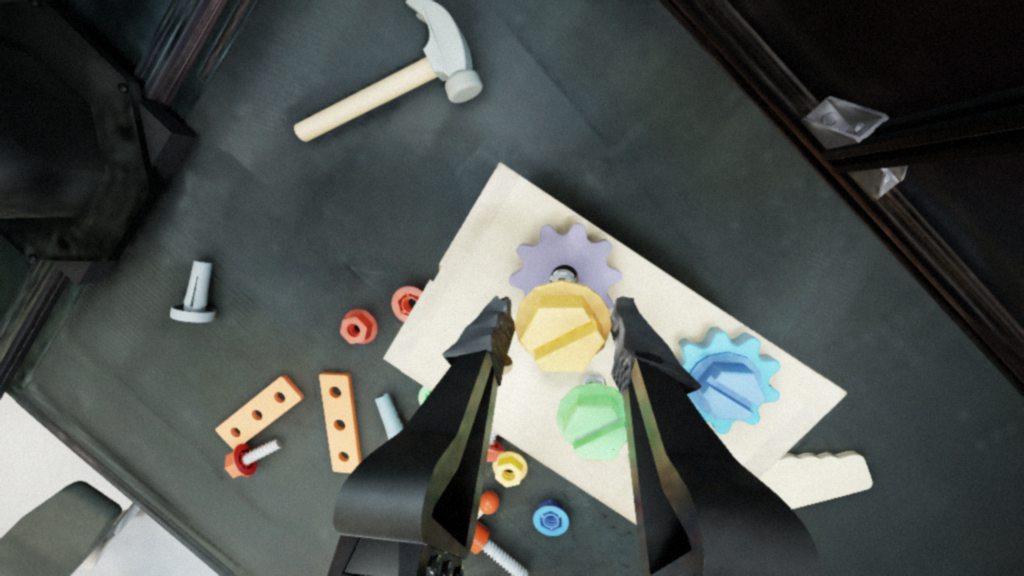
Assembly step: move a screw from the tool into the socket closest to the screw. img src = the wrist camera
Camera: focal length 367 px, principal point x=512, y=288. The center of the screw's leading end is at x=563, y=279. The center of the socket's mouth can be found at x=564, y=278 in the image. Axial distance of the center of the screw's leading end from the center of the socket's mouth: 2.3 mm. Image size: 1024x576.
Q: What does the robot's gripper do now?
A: Tilt the screw's back end 9.2° toward the top of the picture, pivoting on its leading end. Then push it straight in.
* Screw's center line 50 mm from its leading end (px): x=563, y=329
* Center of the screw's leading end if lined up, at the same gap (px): x=564, y=279
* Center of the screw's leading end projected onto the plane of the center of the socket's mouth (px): x=563, y=278
